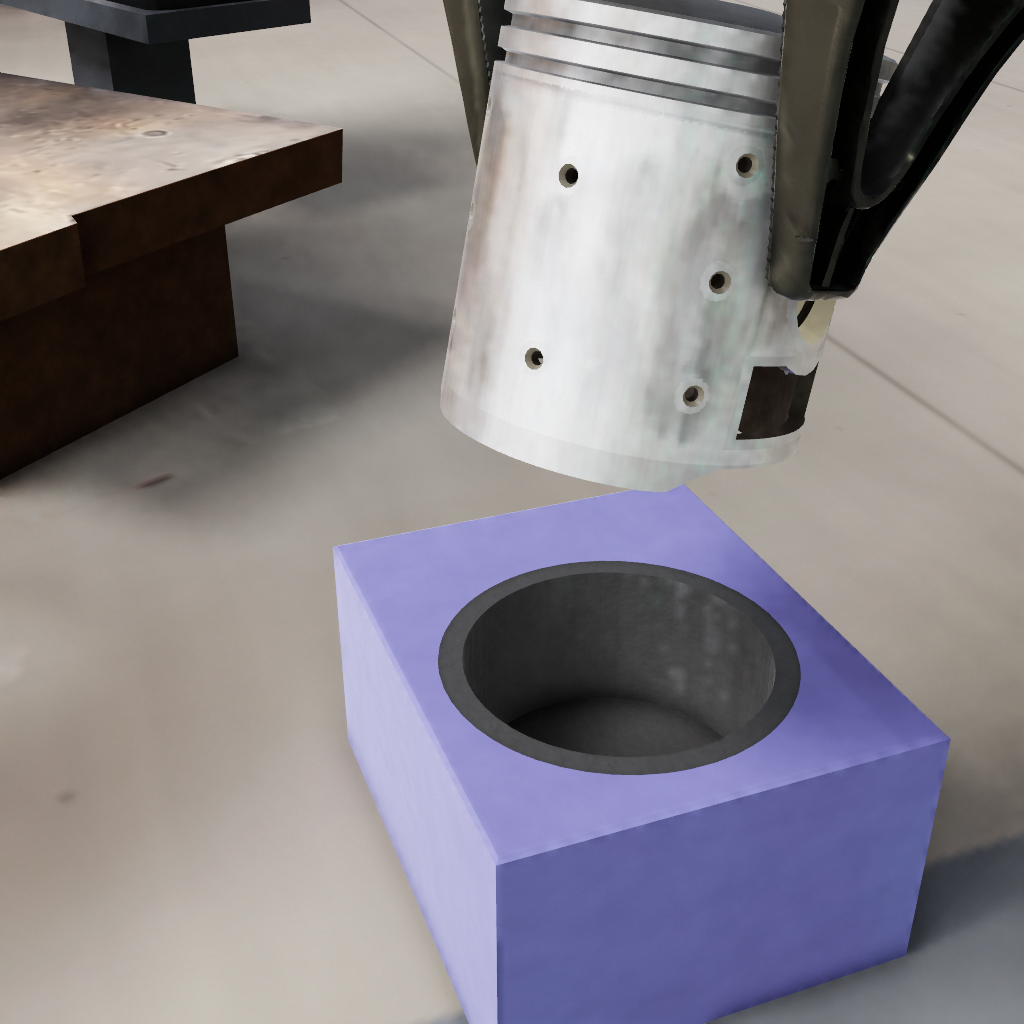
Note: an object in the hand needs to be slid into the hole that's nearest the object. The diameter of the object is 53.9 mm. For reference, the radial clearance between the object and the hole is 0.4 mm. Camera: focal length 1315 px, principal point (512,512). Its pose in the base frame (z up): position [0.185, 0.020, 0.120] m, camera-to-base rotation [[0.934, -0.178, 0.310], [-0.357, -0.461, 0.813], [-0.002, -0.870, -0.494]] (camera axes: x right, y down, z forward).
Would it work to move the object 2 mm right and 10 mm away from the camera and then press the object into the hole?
Not yet. Swing the object's top 9 degrees left and 10 degrees towards the camera, pivoting on its lower end. Then make that move, and slide it straight in.

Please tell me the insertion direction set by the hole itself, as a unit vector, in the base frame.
[0.00, 0.00, -1.00]

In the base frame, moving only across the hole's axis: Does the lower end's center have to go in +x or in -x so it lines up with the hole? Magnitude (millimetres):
6 mm +x

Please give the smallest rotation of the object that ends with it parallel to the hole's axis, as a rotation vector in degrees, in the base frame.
[5, -13, 0]

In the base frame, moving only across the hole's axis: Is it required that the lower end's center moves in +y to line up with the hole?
yes

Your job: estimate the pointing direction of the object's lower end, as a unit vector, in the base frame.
[-0.22, -0.09, -0.97]
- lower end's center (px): (614,430)
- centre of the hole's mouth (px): (617,655)
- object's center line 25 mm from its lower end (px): (649,268)
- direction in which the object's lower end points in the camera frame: [-0.17, 0.92, 0.34]
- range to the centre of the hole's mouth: 23.4 cm
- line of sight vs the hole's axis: 54 degrees
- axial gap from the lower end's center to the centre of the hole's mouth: 49 mm
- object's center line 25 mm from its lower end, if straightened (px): (620,272)
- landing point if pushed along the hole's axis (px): (604,688)
